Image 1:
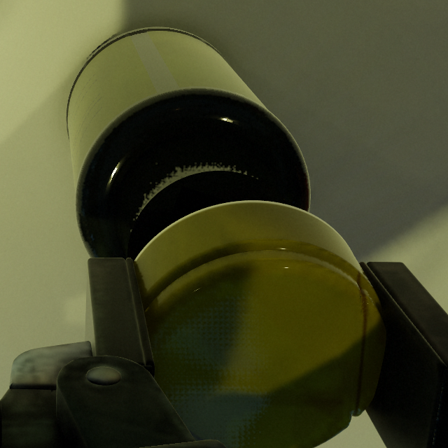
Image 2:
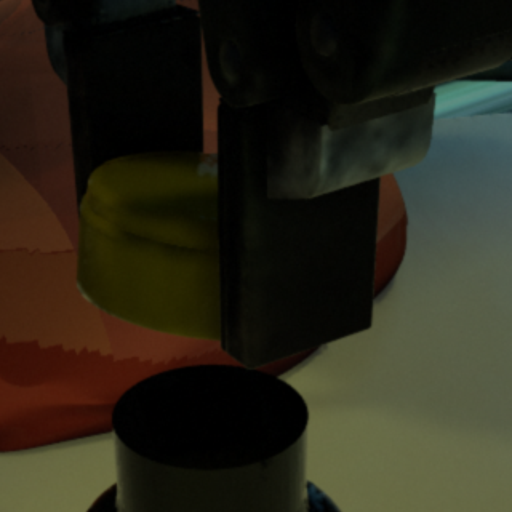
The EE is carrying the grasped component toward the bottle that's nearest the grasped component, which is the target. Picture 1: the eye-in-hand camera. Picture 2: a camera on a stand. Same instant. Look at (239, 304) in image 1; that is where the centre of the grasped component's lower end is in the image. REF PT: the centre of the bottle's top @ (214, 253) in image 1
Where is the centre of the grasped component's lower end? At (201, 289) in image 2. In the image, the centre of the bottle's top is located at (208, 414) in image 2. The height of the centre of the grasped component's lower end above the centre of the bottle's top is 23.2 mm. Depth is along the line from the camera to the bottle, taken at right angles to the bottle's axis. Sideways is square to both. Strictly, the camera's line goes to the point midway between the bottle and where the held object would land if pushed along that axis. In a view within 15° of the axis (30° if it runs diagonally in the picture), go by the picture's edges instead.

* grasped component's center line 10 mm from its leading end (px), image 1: (251, 342)
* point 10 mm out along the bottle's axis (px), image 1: (223, 274)
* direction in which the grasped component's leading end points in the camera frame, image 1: [-0.01, -0.49, 0.87]
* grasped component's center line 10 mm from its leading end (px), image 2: (210, 229)
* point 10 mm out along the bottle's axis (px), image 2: (207, 362)
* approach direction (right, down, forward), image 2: [0.11, 0.84, 0.53]
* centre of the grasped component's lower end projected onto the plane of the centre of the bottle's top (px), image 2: (205, 413)
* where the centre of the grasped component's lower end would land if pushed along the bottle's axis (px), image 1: (216, 251)
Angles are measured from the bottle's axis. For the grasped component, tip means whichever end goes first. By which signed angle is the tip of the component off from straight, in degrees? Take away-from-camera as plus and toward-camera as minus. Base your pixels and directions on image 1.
-10°
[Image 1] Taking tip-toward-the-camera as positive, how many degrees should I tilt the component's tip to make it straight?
-10 degrees
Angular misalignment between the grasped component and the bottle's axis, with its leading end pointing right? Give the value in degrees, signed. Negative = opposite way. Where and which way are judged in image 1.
4
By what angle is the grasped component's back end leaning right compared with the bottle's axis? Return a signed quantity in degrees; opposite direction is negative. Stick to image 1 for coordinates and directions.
-4
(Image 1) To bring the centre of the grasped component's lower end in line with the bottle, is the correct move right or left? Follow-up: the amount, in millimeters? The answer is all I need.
0.5 mm left
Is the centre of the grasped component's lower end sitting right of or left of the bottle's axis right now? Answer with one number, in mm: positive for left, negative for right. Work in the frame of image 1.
-0.5
